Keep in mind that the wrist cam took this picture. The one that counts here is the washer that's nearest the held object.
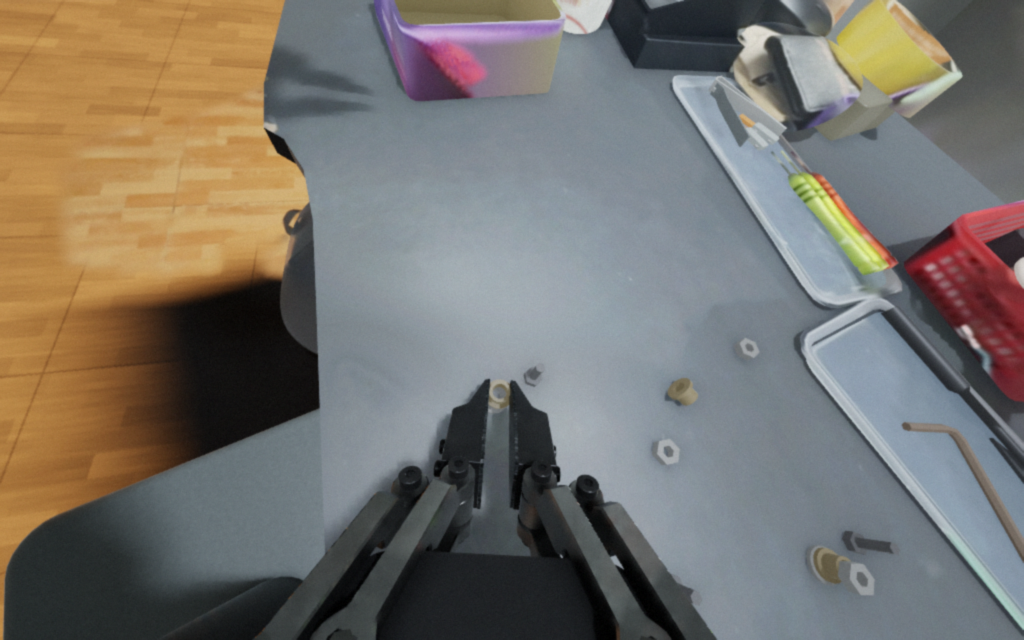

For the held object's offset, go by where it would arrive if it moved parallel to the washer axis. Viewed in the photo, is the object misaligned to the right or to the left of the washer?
Right
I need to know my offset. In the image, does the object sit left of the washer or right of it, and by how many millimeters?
Right of it, 2 mm
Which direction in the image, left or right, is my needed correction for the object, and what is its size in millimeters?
Left, 2 mm
